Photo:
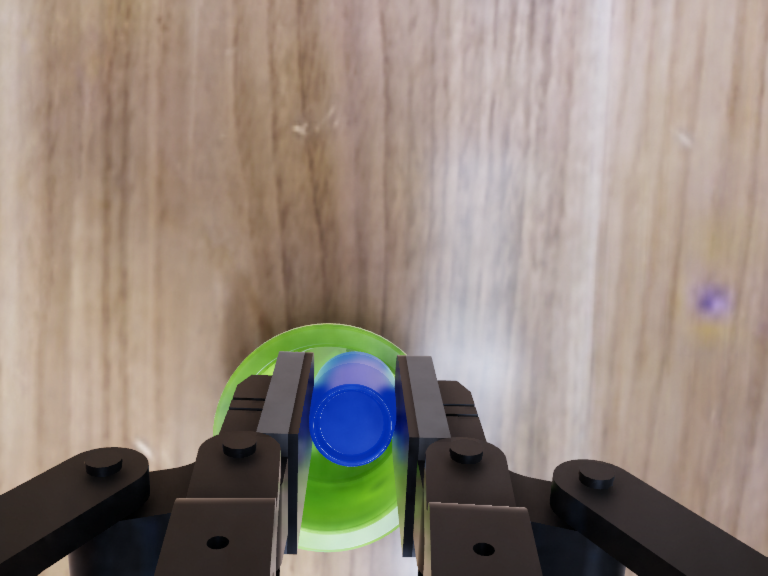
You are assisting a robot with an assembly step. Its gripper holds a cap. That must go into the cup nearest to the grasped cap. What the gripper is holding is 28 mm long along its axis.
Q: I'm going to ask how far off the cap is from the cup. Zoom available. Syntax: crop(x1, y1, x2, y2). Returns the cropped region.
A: crop(140, 126, 590, 576)
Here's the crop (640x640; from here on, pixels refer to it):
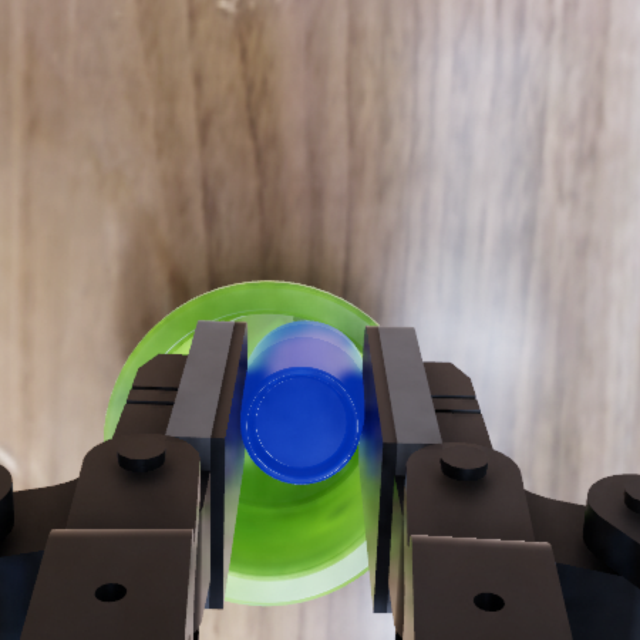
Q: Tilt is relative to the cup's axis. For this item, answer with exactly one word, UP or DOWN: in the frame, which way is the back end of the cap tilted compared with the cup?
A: DOWN
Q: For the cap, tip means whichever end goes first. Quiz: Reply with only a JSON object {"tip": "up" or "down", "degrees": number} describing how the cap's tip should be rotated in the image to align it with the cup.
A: {"tip": "down", "degrees": 3}
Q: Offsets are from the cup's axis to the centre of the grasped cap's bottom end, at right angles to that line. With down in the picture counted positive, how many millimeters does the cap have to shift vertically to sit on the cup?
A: 11.3 mm
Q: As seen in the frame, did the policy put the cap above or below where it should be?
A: Above
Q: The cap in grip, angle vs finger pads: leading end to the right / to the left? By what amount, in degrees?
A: Right, 1°
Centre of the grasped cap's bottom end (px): [305, 379]
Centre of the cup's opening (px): [266, 445]
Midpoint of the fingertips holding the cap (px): [303, 408]
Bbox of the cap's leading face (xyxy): [245, 320, 366, 438]
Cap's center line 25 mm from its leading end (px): [301, 421]
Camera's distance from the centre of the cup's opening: 19.1 cm
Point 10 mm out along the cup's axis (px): [263, 460]
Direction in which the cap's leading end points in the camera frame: [-0.01, -0.09, 1.00]
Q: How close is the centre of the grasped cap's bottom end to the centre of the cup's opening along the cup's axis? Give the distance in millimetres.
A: Hard to tell from nearly end-on: about 0 to 13 mm. A side view would help.
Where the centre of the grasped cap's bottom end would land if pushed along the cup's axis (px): [306, 374]
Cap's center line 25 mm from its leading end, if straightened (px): [303, 411]
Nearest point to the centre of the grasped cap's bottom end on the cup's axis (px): [265, 453]
